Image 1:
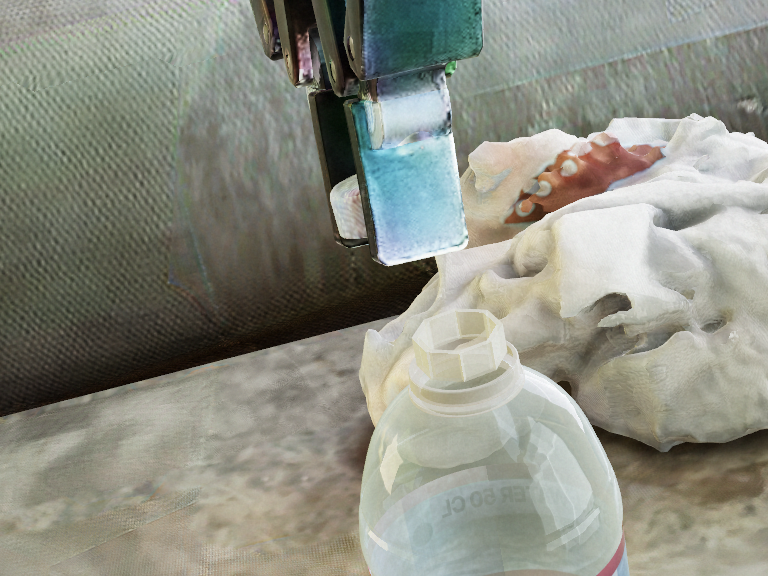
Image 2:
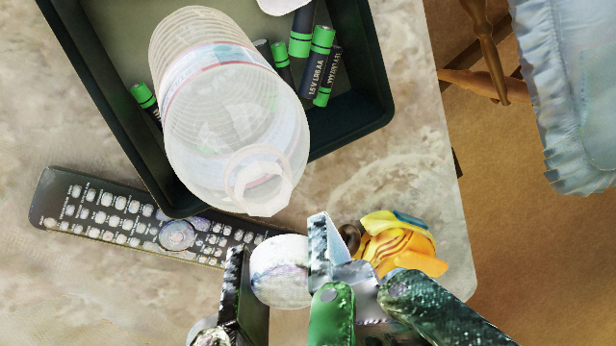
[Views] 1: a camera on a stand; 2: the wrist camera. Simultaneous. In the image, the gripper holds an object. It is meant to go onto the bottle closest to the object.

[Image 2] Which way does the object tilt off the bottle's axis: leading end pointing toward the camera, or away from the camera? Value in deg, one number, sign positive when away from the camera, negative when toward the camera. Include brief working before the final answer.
Leading end at (289, 262)
10 mm back along its center line: (290, 284)
If it were straight, that would be at (297, 280)
The difference has a component of 1.5 px away from the camera
At about 2.29 px/mm, that's 1.5 / 2.29 = 0.7 mm
Its rear end leans asin(0.7 / 10) = 4° that way, so its leading end points toward the camera
Answer: -4

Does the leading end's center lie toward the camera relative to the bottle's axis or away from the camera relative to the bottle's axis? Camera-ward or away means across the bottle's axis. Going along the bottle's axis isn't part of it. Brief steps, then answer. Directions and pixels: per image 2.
Image 2: leading end at (289, 262), bottle at (265, 193)
Image 1: leading end at (396, 218), bottle at (457, 330)
Let g be the gap along the axis, d the offset away from image 2's camera, and s the offset to the right in image 2
s ≈ -2.8 mm
In image 2 it looks 24.5 mm out along the axis: 0.55 g + 0.84 d + 0.01 s = 24.5
In image 1 it looks 27.7 mm out along the axis: 0.87 g - 0.08 d - 0.49 s = 27.7
Solving: g = 31.1 mm, d = 8.9 mm
Answer: Away

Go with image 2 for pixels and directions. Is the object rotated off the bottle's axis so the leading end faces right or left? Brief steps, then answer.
Leading end at (289, 262)
10 mm back along its center line: (290, 284)
If it were straight, that would be at (297, 280)
The difference has a component of 8.4 px left
At about 3.07 px/mm, that's 8.4 / 3.07 = 2.7 mm
Its rear end leans asin(2.7 / 10) = 16° that way, so its leading end points right
Answer: Right
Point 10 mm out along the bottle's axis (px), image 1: (450, 294)
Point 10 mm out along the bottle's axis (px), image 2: (272, 207)
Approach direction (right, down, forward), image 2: [-0.30, -0.46, 0.83]
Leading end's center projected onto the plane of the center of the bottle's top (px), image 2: (267, 214)
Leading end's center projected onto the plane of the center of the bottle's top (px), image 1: (418, 335)

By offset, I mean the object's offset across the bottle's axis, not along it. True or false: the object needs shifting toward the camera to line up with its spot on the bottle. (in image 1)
True

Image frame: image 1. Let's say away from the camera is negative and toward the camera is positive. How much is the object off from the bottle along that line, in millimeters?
-1.3 mm

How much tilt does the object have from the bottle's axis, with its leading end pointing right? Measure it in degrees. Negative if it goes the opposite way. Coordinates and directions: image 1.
+6
